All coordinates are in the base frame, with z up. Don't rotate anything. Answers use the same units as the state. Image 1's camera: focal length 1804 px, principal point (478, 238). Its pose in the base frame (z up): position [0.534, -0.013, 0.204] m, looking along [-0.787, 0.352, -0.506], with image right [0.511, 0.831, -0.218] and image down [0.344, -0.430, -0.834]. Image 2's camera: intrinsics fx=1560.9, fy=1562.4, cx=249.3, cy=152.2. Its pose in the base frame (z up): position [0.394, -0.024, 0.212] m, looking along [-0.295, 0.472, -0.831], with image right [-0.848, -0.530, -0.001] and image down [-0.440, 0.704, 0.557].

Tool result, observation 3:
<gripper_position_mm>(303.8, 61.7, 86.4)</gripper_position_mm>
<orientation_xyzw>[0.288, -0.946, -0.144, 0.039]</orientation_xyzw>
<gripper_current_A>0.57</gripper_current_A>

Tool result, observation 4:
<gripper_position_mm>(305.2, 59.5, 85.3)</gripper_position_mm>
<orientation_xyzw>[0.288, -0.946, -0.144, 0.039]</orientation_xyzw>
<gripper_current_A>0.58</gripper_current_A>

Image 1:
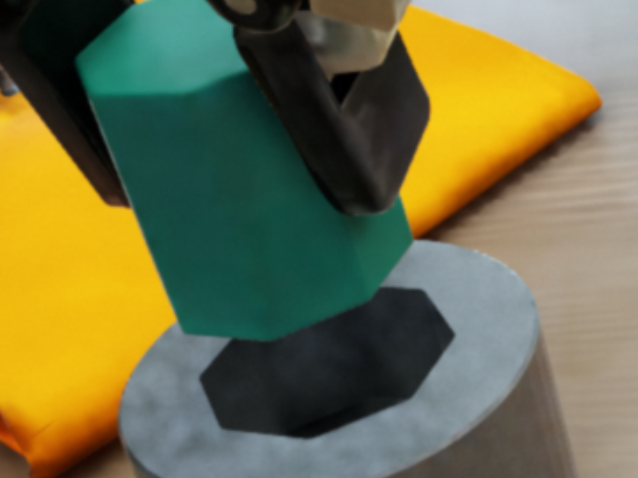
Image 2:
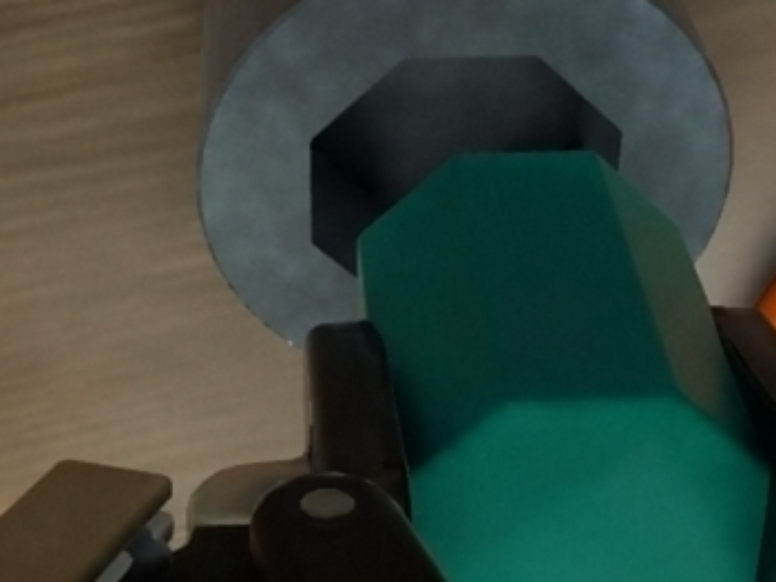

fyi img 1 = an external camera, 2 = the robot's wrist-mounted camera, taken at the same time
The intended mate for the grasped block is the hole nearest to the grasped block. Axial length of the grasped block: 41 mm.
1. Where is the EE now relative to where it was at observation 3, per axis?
(1.4, -2.2, -1.1)
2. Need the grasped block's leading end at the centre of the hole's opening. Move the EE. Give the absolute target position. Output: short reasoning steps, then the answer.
Now at (305.2, 59.5, 85.3)
Move by (5.8, -0.6, -13.7)
x: 305.2 + 5.8 = 311.0
y: 59.5 - 0.6 = 58.9
z: 85.3 - 13.7 = 71.6
Final answer: (311.0, 58.9, 71.6)
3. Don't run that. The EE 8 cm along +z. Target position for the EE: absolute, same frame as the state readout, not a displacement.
(305.2, 59.5, 165.3)
